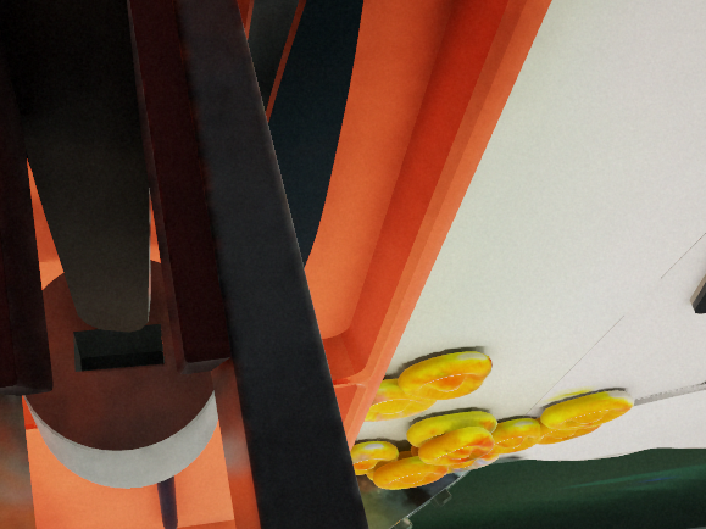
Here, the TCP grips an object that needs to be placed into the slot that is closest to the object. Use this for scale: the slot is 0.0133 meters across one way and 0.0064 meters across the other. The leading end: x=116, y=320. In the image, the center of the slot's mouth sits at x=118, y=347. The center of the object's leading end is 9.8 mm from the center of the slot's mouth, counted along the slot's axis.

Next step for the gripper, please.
Roll the object 11° counterclockwise, as seen from its tail end. Then guide it straight in.
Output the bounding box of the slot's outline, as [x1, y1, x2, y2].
[73, 323, 164, 371]
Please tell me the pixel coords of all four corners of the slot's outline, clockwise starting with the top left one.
x=73, y=331, x=160, y=323, x=164, y=363, x=75, y=371
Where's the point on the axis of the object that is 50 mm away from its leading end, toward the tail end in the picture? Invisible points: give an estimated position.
x=74, y=101
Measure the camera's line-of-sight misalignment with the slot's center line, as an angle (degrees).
23°
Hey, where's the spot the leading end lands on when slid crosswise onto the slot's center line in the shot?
x=113, y=320
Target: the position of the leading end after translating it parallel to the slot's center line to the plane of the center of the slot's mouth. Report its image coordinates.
x=121, y=347
